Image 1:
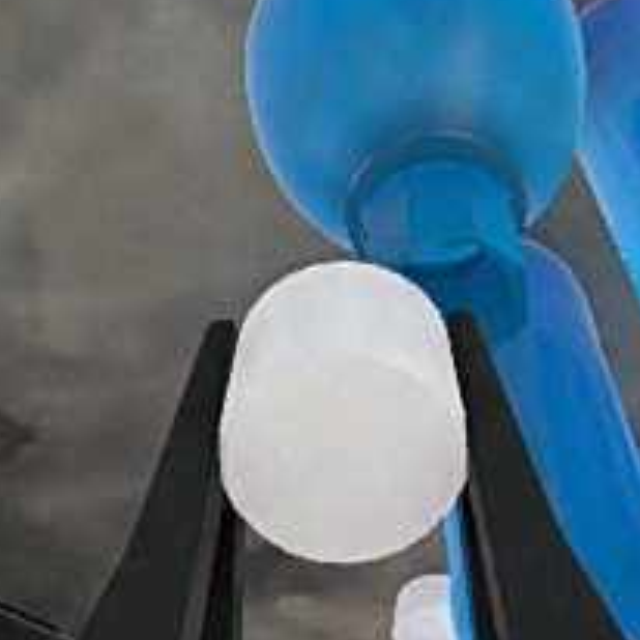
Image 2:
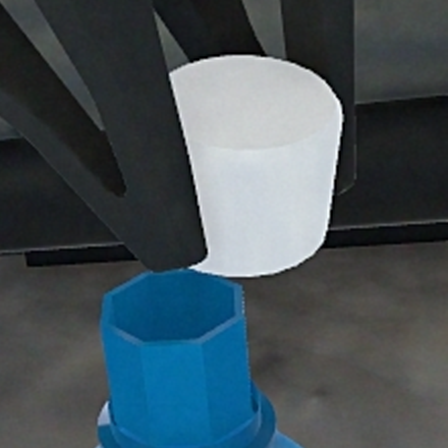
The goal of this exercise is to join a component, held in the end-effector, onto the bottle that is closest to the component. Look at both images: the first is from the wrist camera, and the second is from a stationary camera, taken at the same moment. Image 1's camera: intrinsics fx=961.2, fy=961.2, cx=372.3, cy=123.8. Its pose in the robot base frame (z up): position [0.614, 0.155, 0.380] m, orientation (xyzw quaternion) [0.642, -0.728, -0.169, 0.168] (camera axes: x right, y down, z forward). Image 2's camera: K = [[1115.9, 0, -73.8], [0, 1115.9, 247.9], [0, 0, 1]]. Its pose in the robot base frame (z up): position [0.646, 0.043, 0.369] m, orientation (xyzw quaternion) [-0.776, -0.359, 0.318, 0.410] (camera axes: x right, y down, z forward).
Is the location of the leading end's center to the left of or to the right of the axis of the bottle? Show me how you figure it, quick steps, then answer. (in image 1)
Leading end at [343, 360], bottle at [450, 305]
Gap along the axis ≈ 9.5 mm
Pushed straight on, it lands at [343, 318]
Its miss has a component of 107.0 px to the left
Scale that way ≈ 6.6 px/mm
Offset = 107.0 / 6.6 = 16.2 mm
=> left
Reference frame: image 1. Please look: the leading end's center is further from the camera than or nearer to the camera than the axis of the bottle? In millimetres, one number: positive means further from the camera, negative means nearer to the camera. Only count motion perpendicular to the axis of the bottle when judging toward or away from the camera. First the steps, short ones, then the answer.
Image 1: leading end at [343, 360], bottle at [450, 305]
Image 2: leading end at [233, 218], bottle at [171, 305]
Let g be the gap along the axis, d the offset away from image 1's camera, and s the offset to the right in image 1
s ≈ -16.2 mm
In image 1 it looks 5.6 mm out along the axis: 0.62 g + 0.78 d + 0.07 s = 5.6
In image 2 it looks 13.8 mm out along the axis: 0.84 g + 0.42 d - 0.33 s = 13.8
Solving: g = 9.5 mm, d = 1.1 mm
=> +1.1
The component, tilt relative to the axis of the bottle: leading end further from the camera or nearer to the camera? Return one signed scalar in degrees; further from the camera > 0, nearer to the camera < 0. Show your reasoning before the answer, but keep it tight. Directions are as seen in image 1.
If it were straight, the component would be seen about 41° from end-on
It's seen about 30° from end-on
Its tail end leans 41 - 30 = 11° nearer to the camera, so its leading end points further from the camera
=> +11
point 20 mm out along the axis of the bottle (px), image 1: [465, 399]
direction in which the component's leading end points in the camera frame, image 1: [-0.03, -0.27, 0.96]
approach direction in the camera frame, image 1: [-0.03, -0.46, 0.89]
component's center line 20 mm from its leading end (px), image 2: [240, 121]
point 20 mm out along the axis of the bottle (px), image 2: [159, 202]
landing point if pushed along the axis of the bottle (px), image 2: [237, 266]
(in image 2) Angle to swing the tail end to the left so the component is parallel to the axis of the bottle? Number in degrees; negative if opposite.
+6
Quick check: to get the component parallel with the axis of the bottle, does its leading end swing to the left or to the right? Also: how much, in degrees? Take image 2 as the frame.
right, 6°
